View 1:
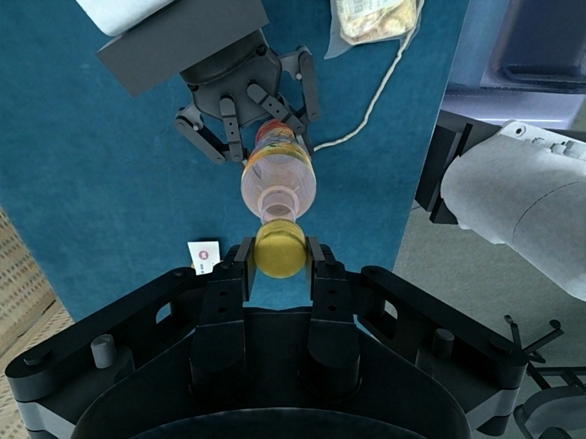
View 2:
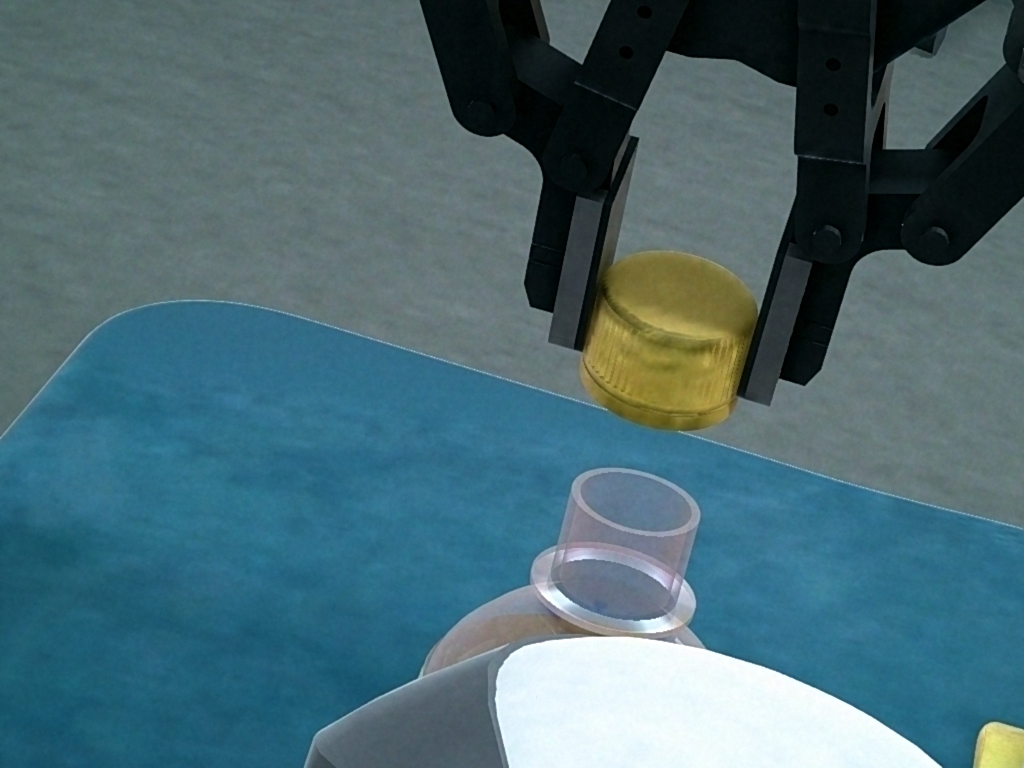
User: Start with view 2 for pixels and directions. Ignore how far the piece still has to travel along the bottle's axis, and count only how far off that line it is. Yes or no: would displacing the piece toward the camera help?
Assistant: Yes
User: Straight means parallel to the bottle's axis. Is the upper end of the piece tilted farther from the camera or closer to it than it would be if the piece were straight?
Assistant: closer
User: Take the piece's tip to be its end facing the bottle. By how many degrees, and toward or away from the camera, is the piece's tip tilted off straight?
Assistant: 9 degrees, away from the camera.
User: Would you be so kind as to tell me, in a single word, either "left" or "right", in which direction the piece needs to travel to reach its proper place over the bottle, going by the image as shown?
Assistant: right
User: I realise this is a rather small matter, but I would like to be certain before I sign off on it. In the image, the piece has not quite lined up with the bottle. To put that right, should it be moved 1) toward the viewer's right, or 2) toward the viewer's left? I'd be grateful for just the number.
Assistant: 1
